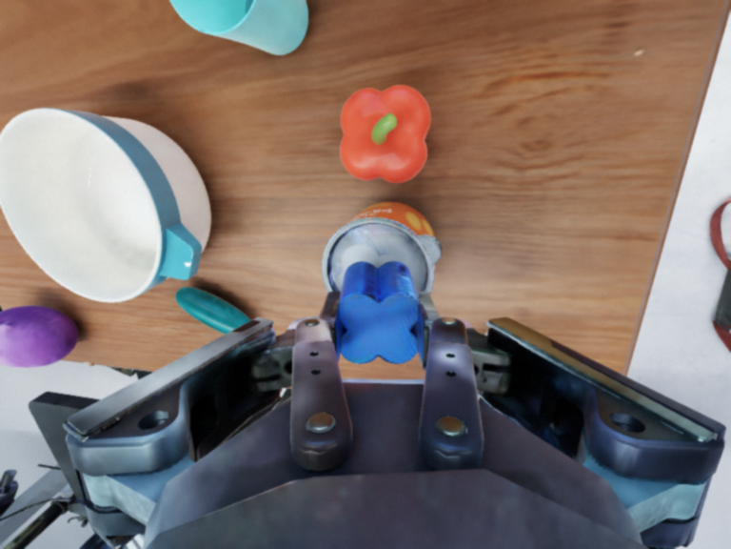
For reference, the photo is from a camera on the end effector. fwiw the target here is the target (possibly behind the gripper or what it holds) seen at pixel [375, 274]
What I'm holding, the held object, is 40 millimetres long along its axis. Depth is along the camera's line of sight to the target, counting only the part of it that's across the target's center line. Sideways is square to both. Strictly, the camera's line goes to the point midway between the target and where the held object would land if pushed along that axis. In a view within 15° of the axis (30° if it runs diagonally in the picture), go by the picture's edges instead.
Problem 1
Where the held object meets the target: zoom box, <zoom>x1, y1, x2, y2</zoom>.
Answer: <zoom>280, 200, 520, 440</zoom>
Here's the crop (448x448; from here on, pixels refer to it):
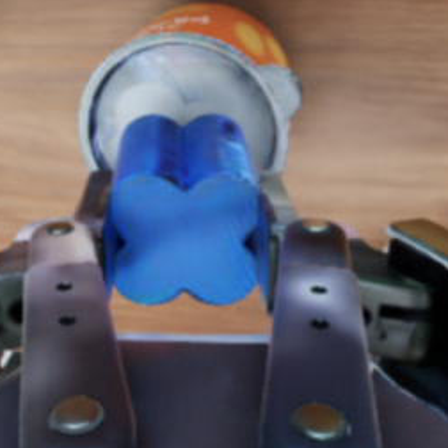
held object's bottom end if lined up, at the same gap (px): (175, 145)
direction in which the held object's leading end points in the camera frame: [0.02, -0.38, 0.92]
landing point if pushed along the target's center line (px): (185, 163)
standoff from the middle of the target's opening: 6 mm
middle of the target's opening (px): (179, 138)
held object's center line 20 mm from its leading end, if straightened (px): (168, 201)
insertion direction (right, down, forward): [0.22, -0.36, 0.91]
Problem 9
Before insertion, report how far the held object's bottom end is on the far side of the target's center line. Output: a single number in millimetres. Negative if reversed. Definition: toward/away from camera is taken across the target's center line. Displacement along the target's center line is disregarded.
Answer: 7
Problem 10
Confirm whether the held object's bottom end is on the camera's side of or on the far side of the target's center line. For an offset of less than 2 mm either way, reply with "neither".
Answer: far side
